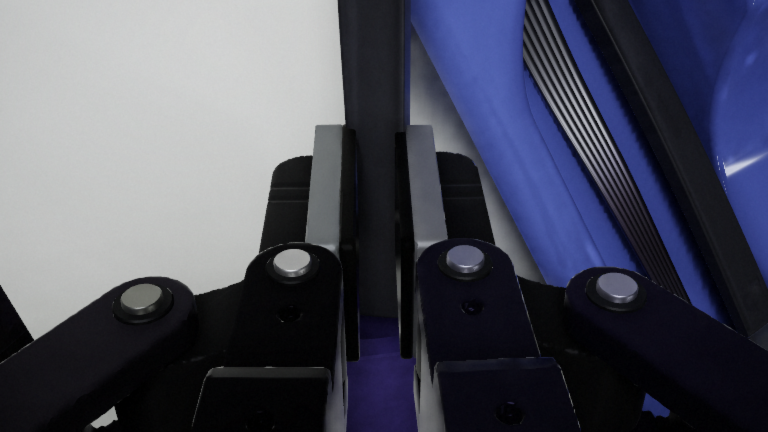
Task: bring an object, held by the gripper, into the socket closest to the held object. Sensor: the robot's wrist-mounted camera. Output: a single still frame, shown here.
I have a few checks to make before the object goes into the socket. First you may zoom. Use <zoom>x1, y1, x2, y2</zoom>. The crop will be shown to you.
<zoom>300, 150, 540, 390</zoom>
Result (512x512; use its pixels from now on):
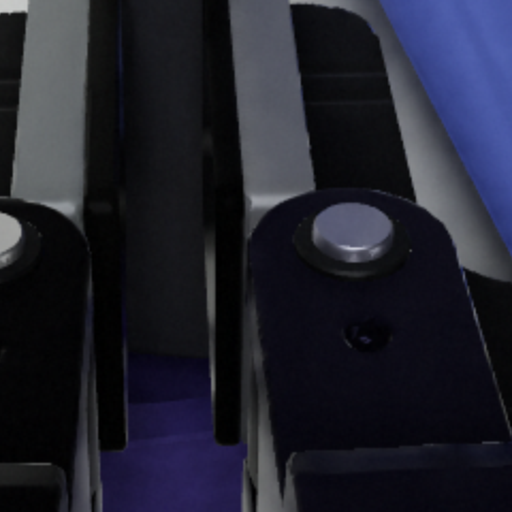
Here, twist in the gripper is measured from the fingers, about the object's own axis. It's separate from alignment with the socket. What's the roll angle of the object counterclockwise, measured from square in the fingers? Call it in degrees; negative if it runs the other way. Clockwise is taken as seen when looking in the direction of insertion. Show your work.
Across its leading end, its midline runs from (128, 327) to (220, 334)
Square in the fingers, that would run from (127, 332) to (221, 329)
So it's rolled about 10° clockwise
Answer: -10
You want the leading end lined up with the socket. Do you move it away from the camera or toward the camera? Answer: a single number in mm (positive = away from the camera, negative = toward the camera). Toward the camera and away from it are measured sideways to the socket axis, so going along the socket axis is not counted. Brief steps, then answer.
Leading end at (174, 331), socket at (176, 365)
Gap along the axis ≈ 3.0 mm
Pushed straight in, it lands at (175, 358)
Its miss has a component of 6.7 px away from the camera
Scale that way ≈ 6.56 px/mm
Offset = 6.7 / 6.56 = 1.0 mm
Answer: -1.0
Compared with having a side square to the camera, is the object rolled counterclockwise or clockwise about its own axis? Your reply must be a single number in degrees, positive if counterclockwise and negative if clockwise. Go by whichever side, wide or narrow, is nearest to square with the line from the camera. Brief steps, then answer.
Across its leading end, its midline runs from (128, 327) to (220, 334)
Square to the camera, that would run from (127, 332) to (221, 329)
So it's rolled about 10° clockwise
Answer: -10
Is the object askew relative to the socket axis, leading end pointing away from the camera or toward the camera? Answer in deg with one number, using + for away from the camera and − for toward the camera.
1
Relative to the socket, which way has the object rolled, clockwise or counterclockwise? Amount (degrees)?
clockwise, 20 degrees
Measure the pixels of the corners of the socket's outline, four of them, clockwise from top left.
(107, 339), (225, 325), (248, 391), (124, 407)
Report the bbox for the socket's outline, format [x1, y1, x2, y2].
[107, 325, 248, 407]
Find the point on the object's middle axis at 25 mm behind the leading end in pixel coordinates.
(168, 88)
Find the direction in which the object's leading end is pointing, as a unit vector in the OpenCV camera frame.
[0.02, 0.87, 0.50]
